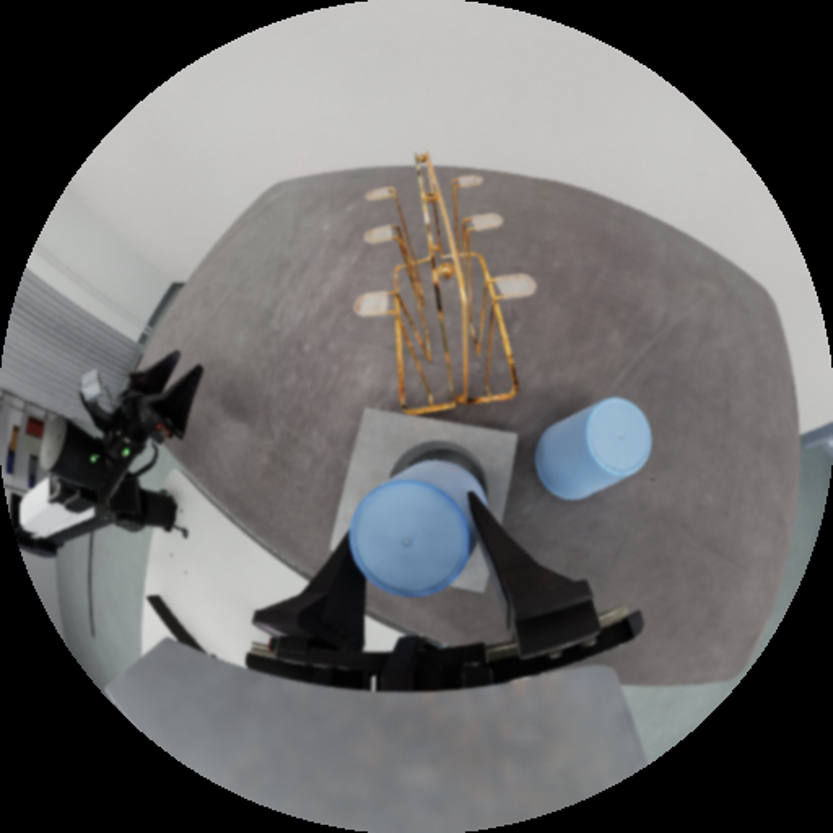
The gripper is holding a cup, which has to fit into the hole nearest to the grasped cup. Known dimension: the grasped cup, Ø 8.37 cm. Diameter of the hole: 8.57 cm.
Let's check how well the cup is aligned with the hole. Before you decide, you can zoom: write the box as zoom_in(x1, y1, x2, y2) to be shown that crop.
zoom_in(300, 340, 550, 590)
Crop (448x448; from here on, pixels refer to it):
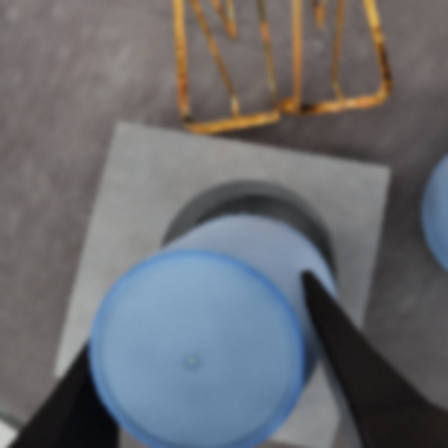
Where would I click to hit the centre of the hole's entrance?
(245, 268)
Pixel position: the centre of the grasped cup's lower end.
(242, 306)
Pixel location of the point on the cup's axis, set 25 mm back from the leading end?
(235, 314)
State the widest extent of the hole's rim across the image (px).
181
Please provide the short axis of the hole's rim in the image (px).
178
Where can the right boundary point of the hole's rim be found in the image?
(337, 265)
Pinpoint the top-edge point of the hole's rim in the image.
(244, 179)
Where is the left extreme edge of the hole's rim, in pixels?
(157, 269)
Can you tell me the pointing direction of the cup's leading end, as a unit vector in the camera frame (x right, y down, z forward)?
[0.18, 0.20, 0.96]
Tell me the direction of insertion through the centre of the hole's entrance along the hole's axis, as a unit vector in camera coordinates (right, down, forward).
[0.19, 0.29, 0.94]
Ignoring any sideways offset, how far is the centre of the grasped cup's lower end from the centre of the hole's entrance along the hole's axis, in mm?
Can't tell exactly from nearly end-on: roughly 0 to 16 mm. A side view would settle it.
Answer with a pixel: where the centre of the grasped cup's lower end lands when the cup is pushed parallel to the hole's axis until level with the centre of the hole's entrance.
(244, 306)
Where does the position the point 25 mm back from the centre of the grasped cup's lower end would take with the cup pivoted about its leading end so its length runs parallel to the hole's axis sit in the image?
(235, 308)
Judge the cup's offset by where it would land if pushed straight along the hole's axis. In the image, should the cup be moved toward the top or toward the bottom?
Top
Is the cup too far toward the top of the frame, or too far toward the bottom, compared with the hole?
Too far toward the bottom
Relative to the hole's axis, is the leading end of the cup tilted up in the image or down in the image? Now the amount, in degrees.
5° up
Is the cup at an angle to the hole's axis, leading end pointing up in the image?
Yes
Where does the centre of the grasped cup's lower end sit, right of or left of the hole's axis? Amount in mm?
0.5 mm left
